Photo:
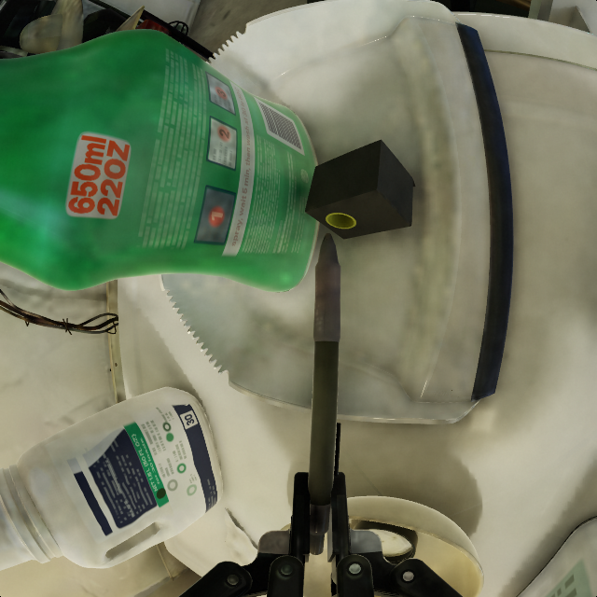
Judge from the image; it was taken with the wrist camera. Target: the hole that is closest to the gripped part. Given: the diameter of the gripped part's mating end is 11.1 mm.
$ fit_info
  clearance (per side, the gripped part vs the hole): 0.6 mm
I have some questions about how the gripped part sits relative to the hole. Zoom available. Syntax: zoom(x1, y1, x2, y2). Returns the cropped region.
zoom(230, 200, 390, 360)
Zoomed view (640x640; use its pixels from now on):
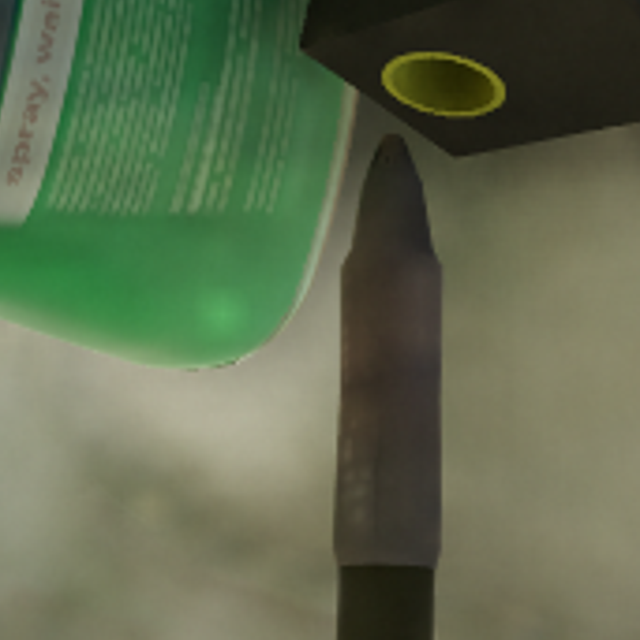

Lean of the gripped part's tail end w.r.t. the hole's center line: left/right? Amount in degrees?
right, 9°

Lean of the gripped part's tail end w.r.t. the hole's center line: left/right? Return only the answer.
right

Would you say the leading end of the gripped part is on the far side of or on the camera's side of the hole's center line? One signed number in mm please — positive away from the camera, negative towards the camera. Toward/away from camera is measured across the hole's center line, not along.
-1.2

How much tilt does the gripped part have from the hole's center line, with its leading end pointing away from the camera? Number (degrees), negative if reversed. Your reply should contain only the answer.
+1

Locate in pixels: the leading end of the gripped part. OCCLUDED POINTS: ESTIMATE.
(392, 139)

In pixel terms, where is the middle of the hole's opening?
(443, 85)

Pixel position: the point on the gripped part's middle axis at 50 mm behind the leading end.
(386, 589)

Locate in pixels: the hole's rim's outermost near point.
(448, 59)

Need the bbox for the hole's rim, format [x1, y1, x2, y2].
[391, 57, 495, 112]

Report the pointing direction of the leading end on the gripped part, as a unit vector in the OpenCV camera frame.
[0.04, -0.97, 0.25]

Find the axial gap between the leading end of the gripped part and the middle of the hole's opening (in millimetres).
8.7 mm

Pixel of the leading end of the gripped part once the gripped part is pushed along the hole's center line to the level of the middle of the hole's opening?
(404, 73)

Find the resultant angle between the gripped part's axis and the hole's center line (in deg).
9°
